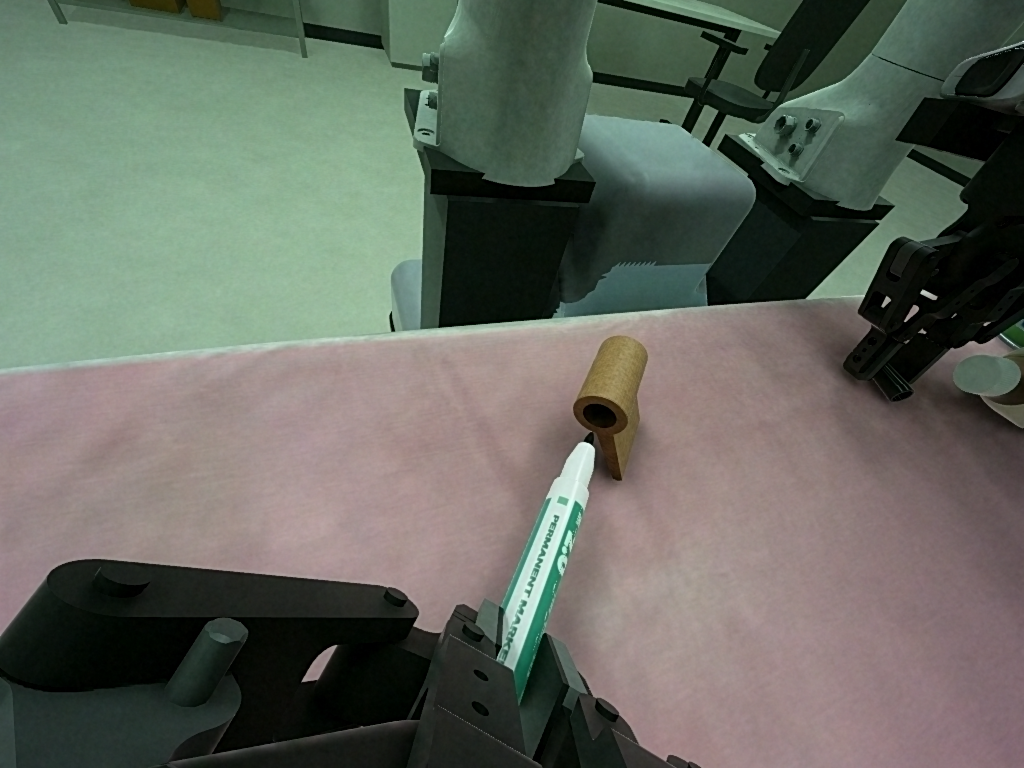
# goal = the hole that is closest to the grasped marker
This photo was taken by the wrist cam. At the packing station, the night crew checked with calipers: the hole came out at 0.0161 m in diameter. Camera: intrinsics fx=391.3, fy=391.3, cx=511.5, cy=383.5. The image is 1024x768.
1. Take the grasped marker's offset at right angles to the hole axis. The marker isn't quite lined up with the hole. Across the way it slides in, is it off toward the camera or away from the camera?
away
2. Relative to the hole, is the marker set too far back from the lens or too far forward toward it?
Too far back from the lens, 3.0 mm.
